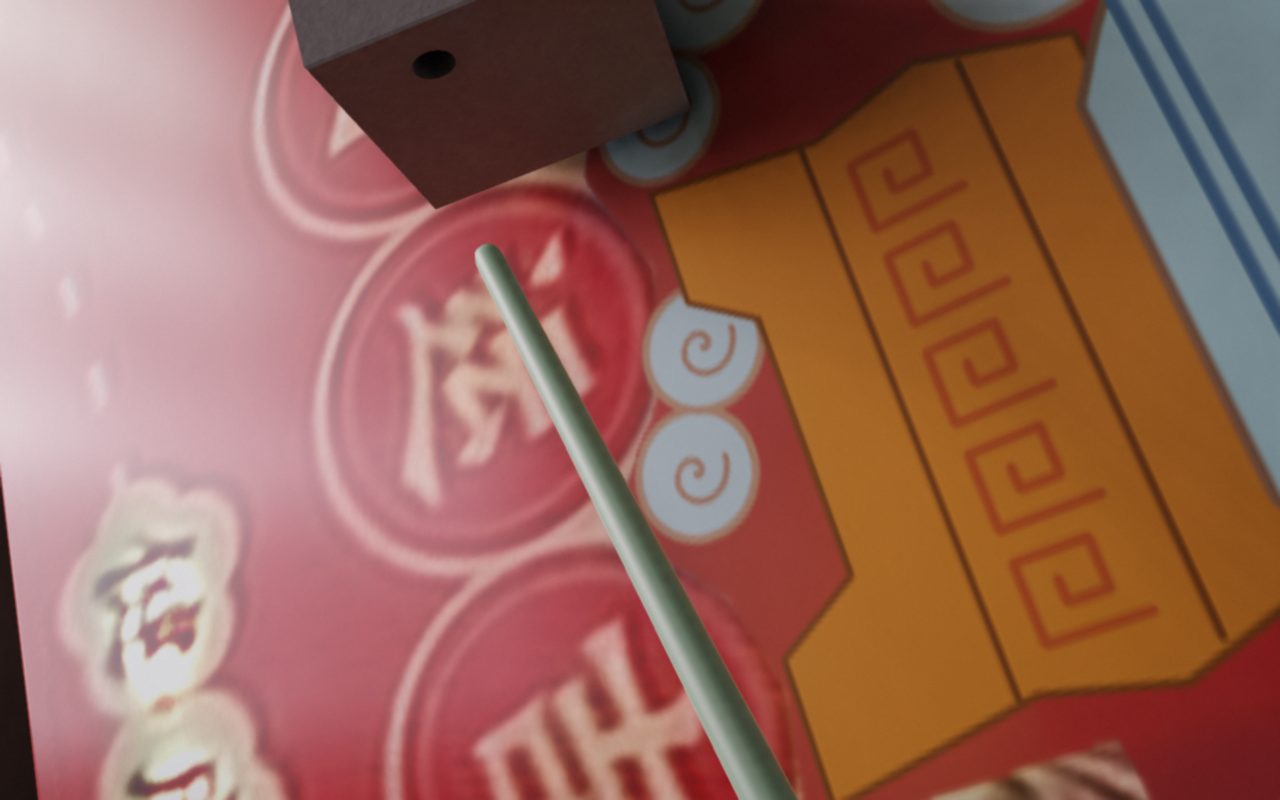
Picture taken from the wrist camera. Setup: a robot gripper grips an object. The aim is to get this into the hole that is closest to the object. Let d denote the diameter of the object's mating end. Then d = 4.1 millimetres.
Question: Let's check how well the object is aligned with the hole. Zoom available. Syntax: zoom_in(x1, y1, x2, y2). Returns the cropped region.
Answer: zoom_in(160, 0, 800, 640)
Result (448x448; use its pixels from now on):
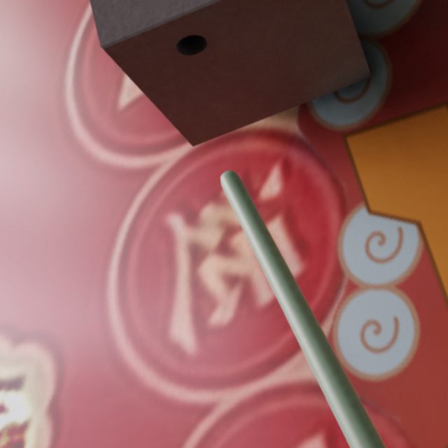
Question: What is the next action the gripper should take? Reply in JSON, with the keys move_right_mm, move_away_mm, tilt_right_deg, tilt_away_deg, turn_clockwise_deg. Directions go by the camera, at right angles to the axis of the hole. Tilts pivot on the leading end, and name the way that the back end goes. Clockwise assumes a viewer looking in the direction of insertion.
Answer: {"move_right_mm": 0.2, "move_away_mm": 3.5, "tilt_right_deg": -9, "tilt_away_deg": 16, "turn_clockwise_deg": 0}
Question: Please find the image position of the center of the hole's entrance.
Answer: (191, 45)
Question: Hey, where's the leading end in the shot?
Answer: (227, 174)
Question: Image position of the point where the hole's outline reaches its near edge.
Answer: (189, 35)
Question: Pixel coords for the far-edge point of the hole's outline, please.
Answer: (194, 54)
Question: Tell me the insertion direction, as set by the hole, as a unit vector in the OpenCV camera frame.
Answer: [-0.28, -0.91, 0.31]
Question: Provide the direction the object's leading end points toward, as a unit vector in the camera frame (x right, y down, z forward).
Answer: [-0.42, -0.73, 0.54]
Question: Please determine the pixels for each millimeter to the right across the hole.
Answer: 4.7
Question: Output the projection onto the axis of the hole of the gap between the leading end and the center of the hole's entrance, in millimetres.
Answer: 33.8
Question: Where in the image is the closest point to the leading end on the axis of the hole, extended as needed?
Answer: (230, 182)
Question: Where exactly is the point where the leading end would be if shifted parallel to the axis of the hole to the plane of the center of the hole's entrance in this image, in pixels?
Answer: (188, 35)
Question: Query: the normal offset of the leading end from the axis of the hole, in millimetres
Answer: 3.5
